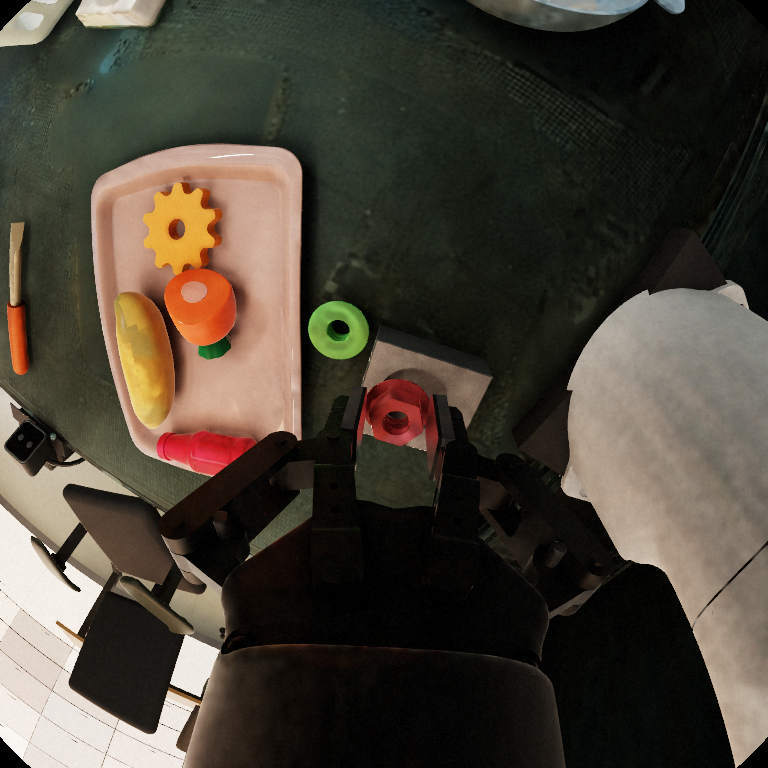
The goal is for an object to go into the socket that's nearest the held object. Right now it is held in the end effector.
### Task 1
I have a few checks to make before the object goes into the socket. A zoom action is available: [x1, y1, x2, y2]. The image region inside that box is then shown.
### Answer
[240, 320, 450, 530]
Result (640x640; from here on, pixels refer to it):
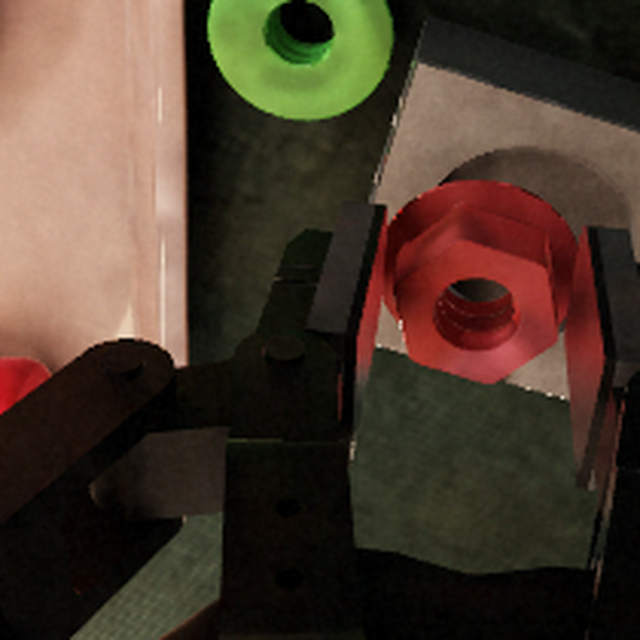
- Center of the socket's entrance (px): (525, 247)
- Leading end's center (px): (478, 270)
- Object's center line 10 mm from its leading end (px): (477, 304)
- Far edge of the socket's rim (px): (520, 337)
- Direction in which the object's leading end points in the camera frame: [0.05, -0.45, 0.89]
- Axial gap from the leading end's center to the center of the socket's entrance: 1.8 cm
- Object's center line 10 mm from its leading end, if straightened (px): (476, 304)
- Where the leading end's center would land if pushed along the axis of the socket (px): (482, 218)

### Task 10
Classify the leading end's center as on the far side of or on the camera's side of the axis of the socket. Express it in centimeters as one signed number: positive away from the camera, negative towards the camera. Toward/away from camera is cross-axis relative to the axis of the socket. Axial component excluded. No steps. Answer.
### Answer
-0.6

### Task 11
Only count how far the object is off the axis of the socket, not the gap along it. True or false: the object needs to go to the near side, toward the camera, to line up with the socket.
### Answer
False
